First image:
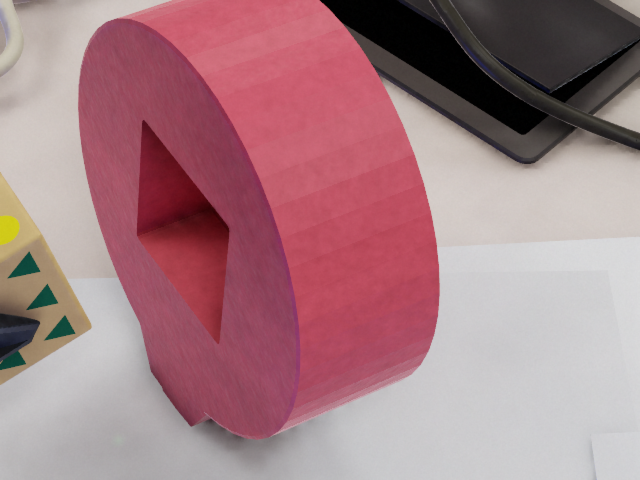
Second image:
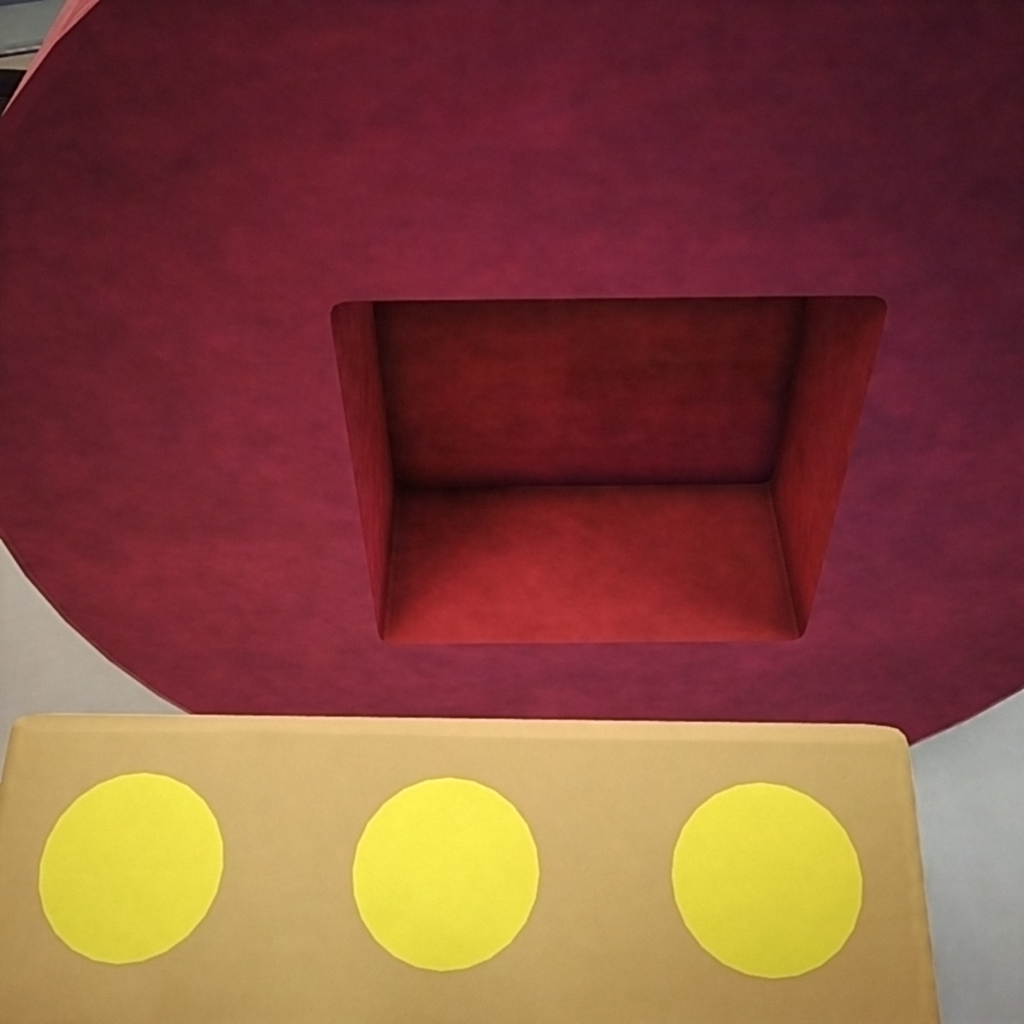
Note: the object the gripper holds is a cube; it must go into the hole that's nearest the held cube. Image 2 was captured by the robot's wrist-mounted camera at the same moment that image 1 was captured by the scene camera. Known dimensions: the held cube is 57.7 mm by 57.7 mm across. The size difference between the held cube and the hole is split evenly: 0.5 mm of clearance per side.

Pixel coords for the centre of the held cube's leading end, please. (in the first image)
[31, 225]
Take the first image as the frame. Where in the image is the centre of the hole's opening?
[180, 232]
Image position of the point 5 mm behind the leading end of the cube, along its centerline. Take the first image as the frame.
[18, 233]
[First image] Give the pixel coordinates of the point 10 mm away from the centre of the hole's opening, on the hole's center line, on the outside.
[155, 242]
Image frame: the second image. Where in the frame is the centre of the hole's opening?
[598, 494]
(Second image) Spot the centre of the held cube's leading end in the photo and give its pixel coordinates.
[479, 798]
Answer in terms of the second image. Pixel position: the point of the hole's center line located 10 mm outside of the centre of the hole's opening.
[602, 556]
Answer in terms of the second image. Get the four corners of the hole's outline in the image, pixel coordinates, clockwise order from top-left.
[327, 301], [891, 295], [803, 640], [379, 644]
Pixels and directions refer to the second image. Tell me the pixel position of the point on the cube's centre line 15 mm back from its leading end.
[472, 989]
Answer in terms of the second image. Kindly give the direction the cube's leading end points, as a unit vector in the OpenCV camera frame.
[0.02, -0.91, 0.40]
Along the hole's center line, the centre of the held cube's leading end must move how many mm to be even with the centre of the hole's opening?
50.5 mm
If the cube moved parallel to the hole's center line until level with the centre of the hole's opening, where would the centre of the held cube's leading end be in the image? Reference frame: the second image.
[488, 401]
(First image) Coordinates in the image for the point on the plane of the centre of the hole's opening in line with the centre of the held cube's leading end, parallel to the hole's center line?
[164, 177]
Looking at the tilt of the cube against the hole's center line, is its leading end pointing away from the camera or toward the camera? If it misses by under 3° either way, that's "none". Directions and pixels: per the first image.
toward
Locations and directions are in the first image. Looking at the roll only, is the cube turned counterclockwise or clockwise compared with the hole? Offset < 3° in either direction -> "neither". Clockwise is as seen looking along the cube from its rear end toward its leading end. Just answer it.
neither
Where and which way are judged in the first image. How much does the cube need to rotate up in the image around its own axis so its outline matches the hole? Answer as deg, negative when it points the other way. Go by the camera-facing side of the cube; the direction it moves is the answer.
-0.8
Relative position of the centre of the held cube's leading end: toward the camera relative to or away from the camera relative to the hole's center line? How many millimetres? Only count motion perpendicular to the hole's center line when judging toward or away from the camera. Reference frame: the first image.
toward, 3.4 mm
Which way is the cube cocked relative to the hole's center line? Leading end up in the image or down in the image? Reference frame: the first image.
up
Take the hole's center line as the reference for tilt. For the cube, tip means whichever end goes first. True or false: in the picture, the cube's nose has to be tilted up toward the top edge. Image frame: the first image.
False
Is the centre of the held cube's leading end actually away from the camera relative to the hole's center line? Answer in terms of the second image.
no
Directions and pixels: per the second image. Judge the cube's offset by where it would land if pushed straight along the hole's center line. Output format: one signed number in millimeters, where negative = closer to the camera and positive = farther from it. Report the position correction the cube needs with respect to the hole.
15.4
